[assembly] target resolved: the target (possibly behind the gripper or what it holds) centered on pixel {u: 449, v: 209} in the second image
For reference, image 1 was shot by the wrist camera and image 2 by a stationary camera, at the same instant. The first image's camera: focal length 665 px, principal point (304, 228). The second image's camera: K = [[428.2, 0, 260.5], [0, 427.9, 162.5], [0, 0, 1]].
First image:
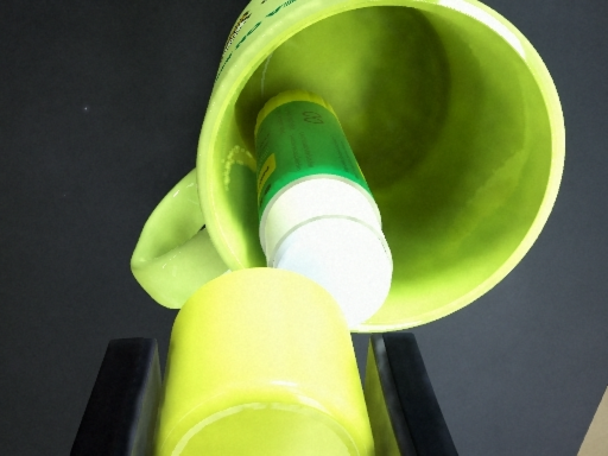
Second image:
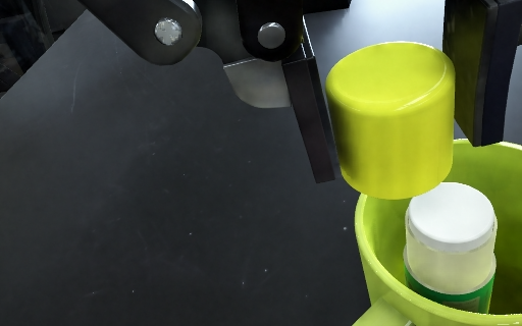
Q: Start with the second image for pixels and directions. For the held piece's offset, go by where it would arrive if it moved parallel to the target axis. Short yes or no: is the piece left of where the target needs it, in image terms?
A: Yes
